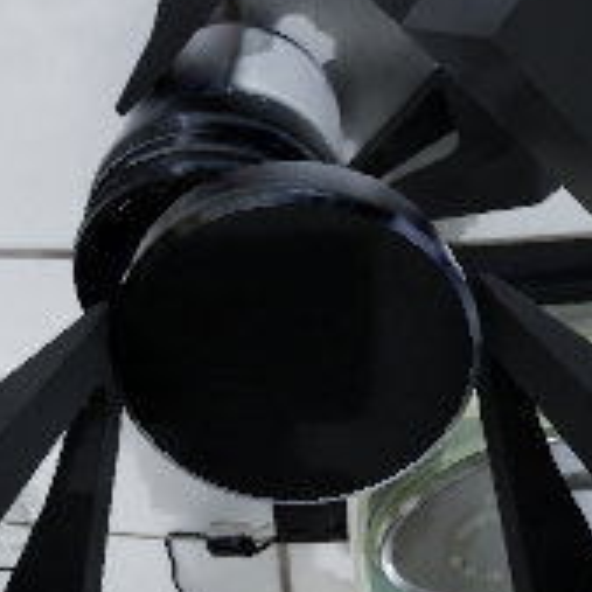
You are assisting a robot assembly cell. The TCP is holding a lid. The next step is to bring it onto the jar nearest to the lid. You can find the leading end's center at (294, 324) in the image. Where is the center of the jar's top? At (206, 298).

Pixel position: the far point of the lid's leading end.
(277, 454)

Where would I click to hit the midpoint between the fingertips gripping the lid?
(294, 319)

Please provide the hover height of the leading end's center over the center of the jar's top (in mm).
10.8

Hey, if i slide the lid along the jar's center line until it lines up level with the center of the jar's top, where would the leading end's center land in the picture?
(294, 289)

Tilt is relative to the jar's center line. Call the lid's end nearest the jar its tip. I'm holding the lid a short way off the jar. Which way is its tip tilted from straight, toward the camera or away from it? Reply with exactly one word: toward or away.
away

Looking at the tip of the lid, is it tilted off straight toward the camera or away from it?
Away

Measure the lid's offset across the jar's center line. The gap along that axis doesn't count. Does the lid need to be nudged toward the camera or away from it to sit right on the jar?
Away from it

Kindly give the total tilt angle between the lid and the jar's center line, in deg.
12
